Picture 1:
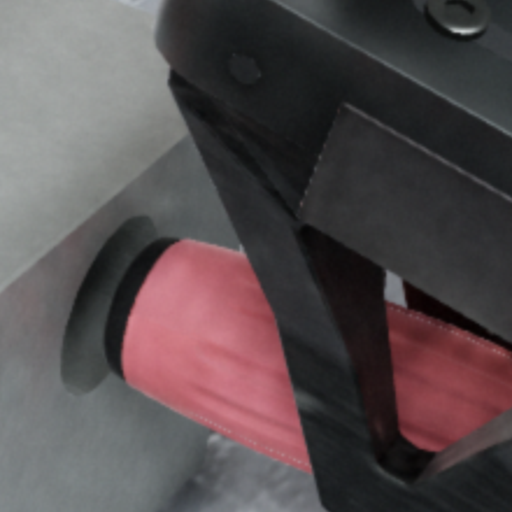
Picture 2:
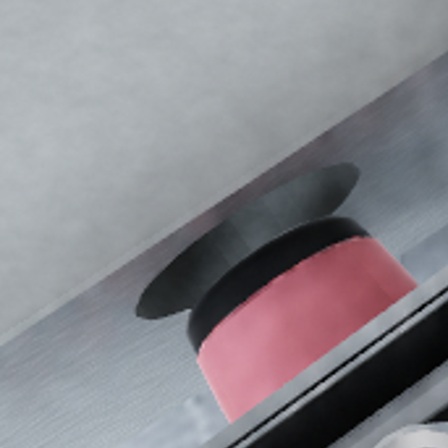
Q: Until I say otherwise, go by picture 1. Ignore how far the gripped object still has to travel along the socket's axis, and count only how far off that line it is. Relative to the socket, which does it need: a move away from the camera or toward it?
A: away
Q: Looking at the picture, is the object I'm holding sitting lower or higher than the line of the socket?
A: higher
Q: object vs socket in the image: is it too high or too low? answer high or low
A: high
